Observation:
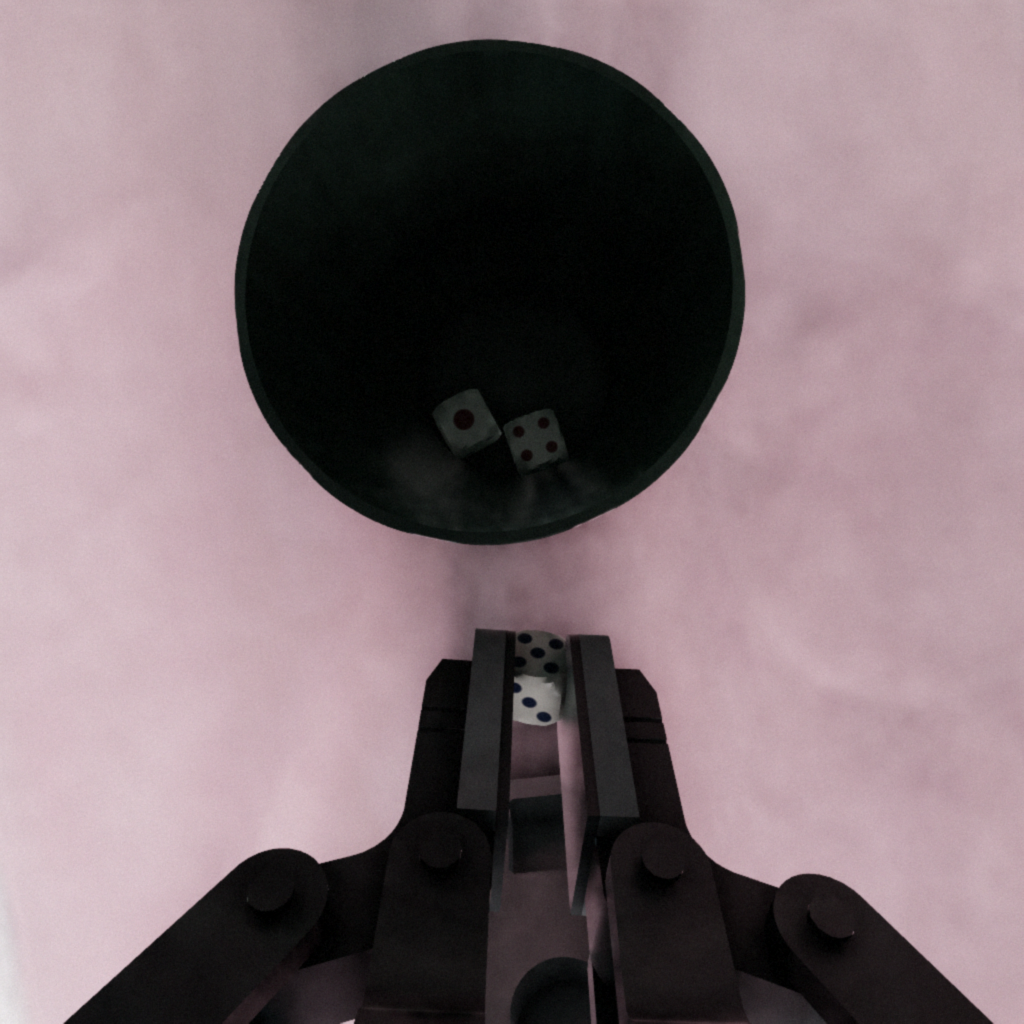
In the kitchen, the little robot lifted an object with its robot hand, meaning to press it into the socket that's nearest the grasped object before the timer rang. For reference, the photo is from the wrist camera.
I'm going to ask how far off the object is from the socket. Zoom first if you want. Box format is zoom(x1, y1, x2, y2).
zoom(390, 600, 770, 980)
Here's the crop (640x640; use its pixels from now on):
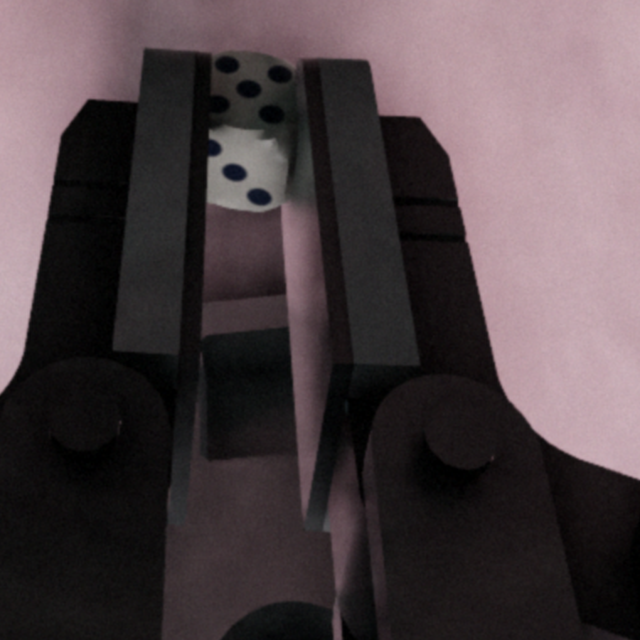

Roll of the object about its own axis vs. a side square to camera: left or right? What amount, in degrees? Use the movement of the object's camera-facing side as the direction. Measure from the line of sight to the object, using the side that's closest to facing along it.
5 deg left

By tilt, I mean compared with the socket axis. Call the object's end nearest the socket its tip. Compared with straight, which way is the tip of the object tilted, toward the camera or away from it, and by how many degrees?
Away from the camera, 5°

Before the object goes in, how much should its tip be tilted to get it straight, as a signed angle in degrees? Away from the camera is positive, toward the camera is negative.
-5°

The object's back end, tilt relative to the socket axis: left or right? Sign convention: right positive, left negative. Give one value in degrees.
11

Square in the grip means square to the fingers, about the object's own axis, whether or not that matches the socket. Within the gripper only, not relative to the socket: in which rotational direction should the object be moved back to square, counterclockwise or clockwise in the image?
Counterclockwise

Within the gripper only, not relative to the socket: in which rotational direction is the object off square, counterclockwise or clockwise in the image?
Clockwise

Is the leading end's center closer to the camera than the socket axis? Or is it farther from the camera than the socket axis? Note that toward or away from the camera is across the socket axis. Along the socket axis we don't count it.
Farther

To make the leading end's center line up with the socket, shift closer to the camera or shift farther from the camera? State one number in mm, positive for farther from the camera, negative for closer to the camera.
-1.7

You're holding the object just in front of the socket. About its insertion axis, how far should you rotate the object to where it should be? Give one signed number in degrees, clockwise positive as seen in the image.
-12°

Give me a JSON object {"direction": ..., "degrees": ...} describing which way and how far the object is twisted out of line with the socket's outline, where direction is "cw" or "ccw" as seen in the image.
{"direction": "cw", "degrees": 12}

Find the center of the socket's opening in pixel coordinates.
(271, 388)

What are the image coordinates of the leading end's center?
(240, 168)

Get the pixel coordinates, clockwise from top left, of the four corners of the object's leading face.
(196, 118), (302, 138), (287, 222), (174, 200)

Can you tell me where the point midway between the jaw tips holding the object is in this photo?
(249, 171)

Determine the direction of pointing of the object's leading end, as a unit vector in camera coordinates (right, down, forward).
[-0.06, 0.82, 0.57]

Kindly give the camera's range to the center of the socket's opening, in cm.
16.5 cm

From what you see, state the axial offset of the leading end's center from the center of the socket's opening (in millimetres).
33.1

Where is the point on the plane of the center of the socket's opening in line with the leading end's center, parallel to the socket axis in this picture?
(274, 375)

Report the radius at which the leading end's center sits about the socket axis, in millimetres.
1.8
